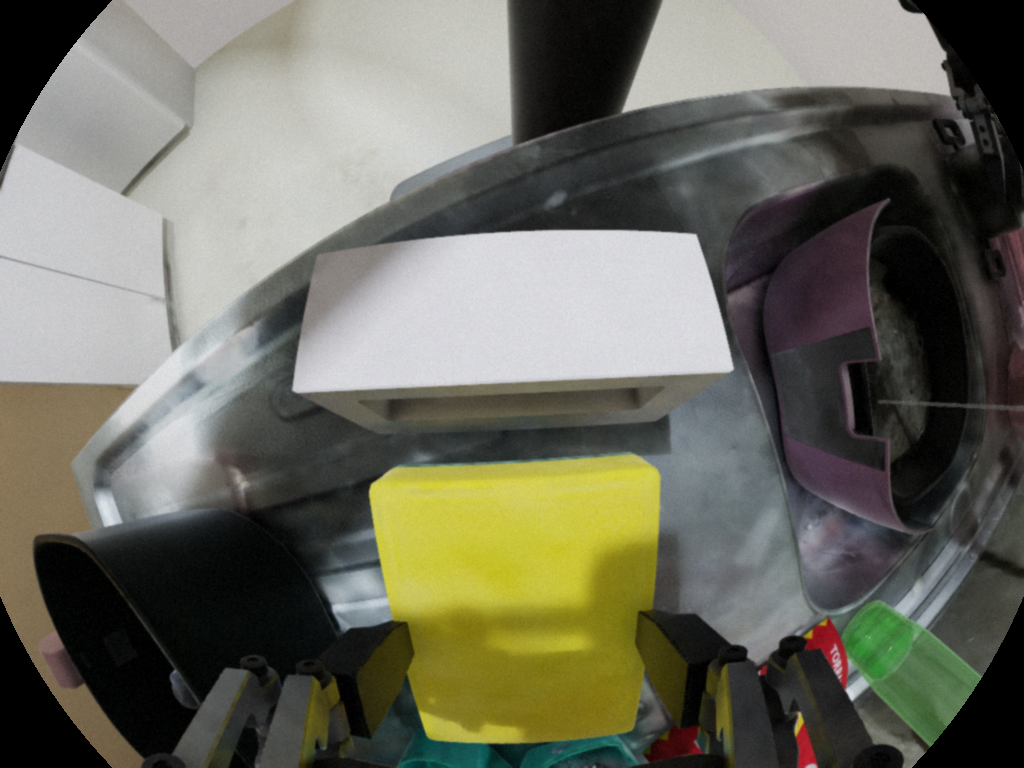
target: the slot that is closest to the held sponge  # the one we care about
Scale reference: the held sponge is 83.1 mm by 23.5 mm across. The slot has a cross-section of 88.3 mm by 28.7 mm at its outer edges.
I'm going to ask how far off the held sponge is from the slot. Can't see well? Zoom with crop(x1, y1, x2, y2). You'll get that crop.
crop(220, 208, 780, 768)
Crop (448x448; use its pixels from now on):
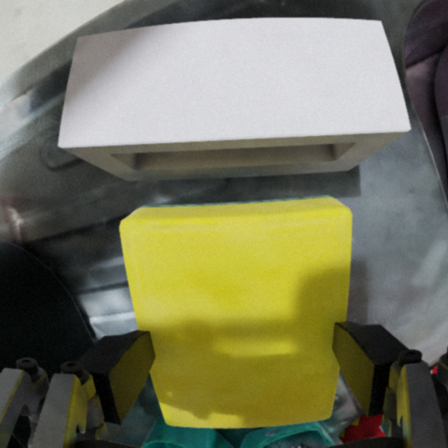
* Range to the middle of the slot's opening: 11.6 cm

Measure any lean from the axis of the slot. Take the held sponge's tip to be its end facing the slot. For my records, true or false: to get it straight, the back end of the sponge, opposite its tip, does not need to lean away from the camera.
True

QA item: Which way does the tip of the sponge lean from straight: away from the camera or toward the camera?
The tip leans 19° toward the camera.
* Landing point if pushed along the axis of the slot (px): (232,159)
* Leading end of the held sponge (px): (234,208)

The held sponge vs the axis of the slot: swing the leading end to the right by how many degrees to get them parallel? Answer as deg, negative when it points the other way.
1

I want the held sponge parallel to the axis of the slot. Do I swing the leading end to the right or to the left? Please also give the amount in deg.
1 deg right

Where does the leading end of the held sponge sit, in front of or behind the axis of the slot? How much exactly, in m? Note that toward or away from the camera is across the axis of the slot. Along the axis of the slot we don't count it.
0.0005 m behind
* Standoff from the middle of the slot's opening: 0.0187 m
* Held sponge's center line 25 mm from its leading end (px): (238,269)
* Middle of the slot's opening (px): (233,158)
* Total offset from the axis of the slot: 0.0006 m
